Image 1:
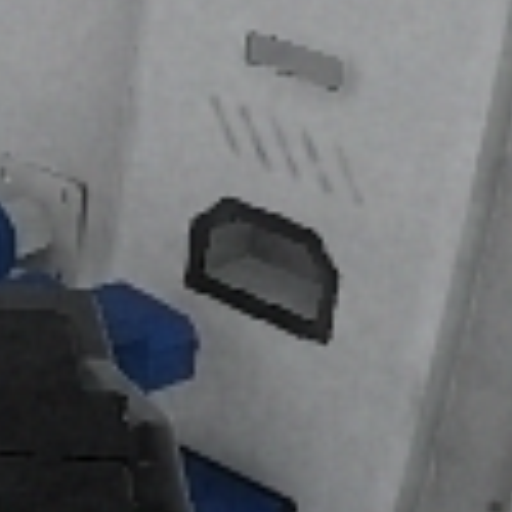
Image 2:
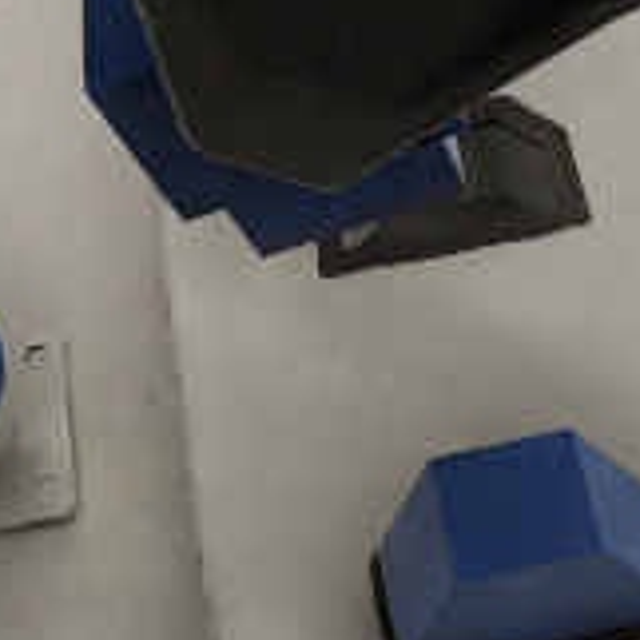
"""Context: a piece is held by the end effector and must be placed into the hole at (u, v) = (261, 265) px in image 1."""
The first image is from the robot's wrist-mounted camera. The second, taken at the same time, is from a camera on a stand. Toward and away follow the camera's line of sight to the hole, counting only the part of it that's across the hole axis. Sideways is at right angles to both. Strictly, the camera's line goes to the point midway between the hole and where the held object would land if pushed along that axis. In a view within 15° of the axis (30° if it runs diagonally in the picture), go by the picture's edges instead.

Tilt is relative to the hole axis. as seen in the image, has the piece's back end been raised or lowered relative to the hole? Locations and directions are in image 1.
it's been raised.
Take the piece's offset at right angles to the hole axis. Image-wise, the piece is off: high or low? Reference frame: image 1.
Low
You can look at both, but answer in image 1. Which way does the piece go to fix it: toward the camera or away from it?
Toward the camera, 10 mm.
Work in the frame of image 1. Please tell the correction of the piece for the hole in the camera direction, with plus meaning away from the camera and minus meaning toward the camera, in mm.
-10 mm
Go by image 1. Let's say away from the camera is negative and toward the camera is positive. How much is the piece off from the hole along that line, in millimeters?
-10 mm
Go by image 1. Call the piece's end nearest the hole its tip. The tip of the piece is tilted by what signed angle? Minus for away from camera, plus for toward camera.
+8.0°
